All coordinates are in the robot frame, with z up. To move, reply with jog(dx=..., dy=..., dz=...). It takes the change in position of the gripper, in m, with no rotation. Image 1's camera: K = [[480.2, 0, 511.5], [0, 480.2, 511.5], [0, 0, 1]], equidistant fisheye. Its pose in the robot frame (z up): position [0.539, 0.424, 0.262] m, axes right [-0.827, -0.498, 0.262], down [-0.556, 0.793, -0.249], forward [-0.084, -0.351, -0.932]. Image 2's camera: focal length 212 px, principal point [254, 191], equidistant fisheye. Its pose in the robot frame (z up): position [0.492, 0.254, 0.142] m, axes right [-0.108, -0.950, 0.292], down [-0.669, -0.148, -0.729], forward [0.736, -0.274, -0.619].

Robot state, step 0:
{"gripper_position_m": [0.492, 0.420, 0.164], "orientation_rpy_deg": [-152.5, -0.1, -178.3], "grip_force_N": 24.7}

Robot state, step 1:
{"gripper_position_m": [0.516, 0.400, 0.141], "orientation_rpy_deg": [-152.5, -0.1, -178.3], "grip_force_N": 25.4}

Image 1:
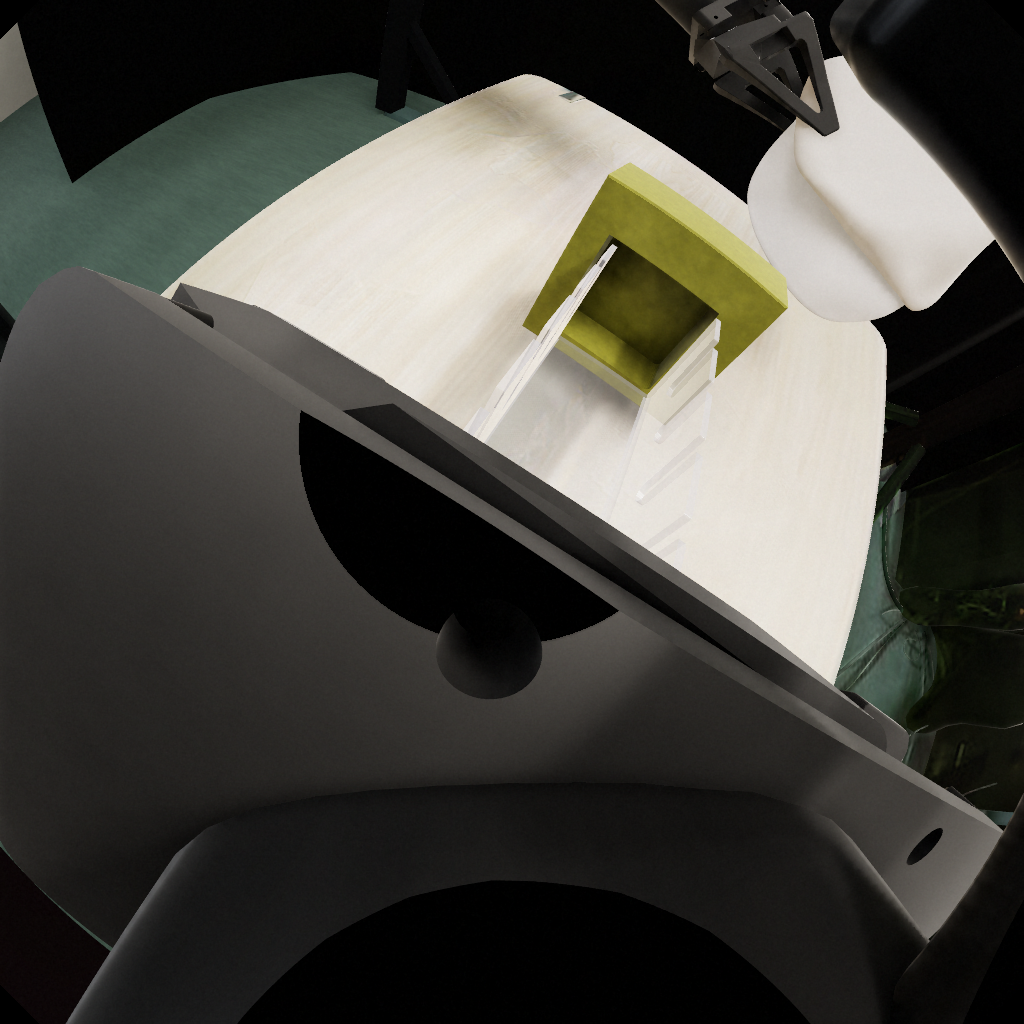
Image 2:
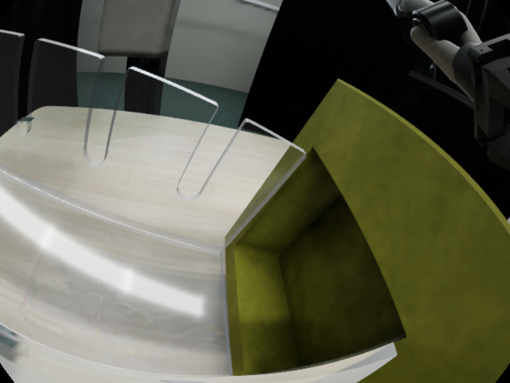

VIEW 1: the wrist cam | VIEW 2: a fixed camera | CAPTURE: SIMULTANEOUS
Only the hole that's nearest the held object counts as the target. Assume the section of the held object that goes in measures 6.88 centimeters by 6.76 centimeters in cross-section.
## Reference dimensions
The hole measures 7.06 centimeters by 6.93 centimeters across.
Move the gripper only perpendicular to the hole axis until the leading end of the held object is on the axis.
jog(dx=0.004, dy=0.000, dz=0.001)

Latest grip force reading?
25.4 N

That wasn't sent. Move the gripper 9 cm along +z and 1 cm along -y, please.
jog(dx=0.000, dy=-0.010, dz=0.090)
